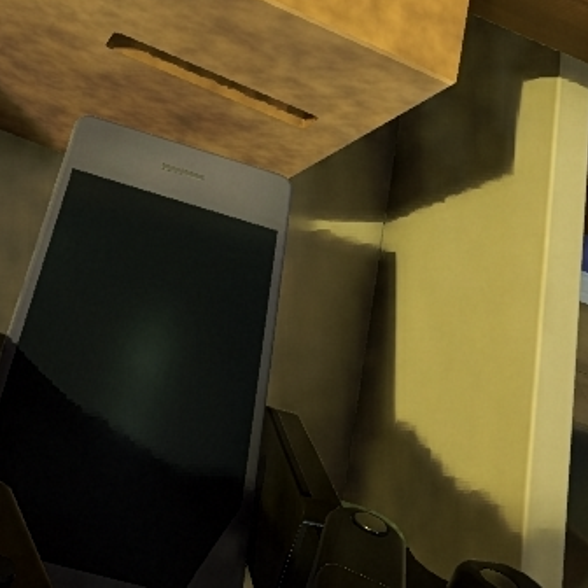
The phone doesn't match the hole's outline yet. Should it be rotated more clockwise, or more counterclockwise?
It should be rotated more clockwise.

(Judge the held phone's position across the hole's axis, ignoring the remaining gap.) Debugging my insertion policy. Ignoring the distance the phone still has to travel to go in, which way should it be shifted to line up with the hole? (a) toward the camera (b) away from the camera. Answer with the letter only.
a

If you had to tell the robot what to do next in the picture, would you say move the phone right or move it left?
I'd say move it right.

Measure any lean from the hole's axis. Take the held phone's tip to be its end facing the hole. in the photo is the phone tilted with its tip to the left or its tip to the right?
left

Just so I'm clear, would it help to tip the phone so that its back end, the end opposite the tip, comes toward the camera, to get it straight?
No

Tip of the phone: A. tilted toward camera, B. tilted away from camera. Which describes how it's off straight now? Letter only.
B
